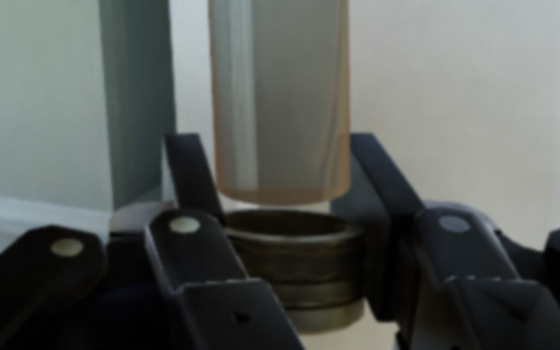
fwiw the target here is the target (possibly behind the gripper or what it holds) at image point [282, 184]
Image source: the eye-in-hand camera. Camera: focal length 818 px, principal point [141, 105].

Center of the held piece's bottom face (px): [282, 222]
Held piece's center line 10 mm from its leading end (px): [281, 273]
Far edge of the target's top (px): [281, 164]
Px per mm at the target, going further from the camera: 1.7
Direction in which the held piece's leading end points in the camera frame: [0.01, -1.00, -0.07]
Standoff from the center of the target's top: 7 mm
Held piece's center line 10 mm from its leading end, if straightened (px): [283, 271]
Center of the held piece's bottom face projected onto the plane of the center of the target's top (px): [281, 185]
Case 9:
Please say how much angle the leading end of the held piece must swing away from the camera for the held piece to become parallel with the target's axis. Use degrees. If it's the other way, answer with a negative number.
-9
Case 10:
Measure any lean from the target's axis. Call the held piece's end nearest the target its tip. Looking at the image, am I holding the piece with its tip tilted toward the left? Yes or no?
No
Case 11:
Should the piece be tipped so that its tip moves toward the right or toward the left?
Its tip should move toward the left.
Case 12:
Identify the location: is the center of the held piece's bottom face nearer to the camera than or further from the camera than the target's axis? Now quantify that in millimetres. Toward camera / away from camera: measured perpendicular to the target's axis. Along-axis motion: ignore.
Nearer, 1 mm
